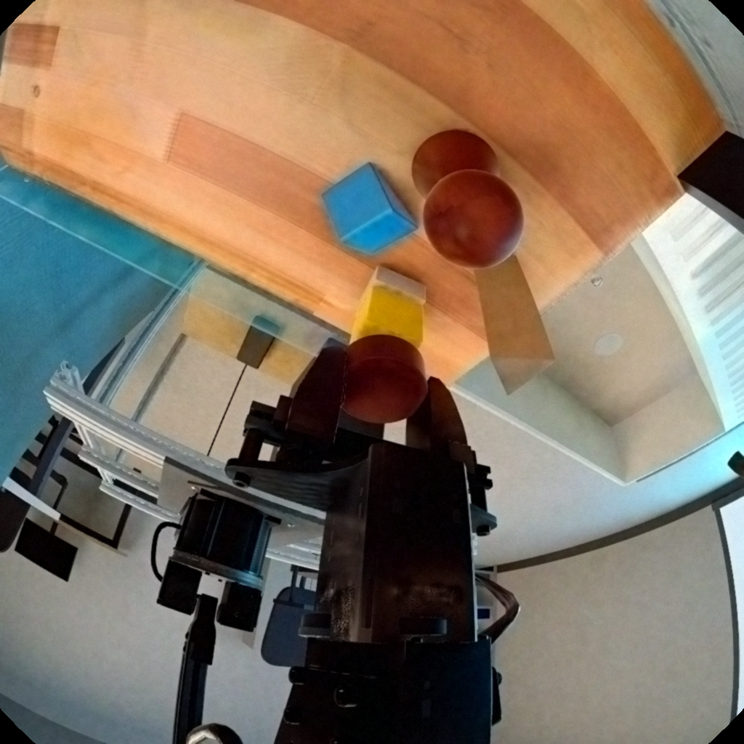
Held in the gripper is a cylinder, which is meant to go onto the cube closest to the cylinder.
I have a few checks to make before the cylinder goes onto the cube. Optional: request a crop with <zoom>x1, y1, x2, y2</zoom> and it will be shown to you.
<zoom>320, 300, 450, 430</zoom>
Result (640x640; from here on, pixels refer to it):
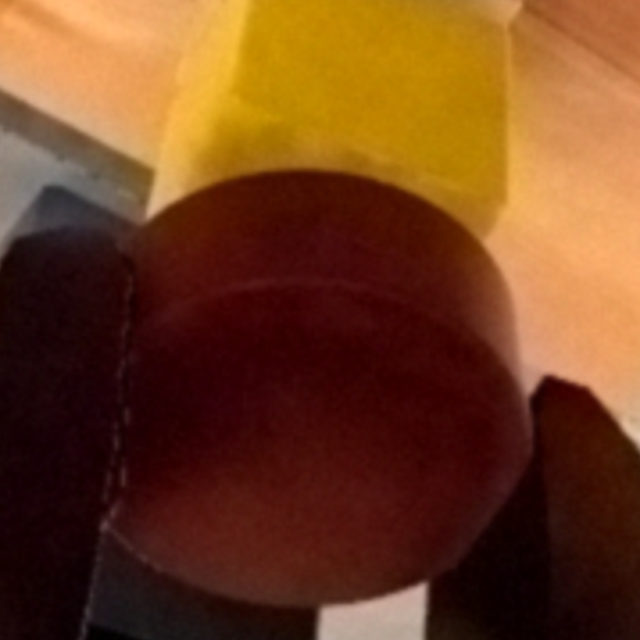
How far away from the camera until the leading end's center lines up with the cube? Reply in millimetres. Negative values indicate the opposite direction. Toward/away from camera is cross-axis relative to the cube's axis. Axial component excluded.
-5
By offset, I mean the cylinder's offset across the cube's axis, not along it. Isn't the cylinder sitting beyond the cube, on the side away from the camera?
Yes
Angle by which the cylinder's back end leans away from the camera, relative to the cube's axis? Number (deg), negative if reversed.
-8
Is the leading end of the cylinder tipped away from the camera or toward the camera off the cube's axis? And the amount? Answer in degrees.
Away, 8°
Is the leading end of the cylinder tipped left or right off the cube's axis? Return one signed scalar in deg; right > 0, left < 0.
-3
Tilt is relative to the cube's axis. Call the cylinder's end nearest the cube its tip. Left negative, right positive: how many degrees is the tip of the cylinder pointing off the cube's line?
-3°
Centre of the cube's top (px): [312, 253]
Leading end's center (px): [304, 340]
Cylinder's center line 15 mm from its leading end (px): [301, 450]
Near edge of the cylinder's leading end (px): [324, 163]
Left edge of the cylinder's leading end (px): [90, 322]
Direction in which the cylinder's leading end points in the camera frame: [0.04, -0.65, 0.76]
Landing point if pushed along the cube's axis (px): [311, 286]
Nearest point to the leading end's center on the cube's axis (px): [305, 306]
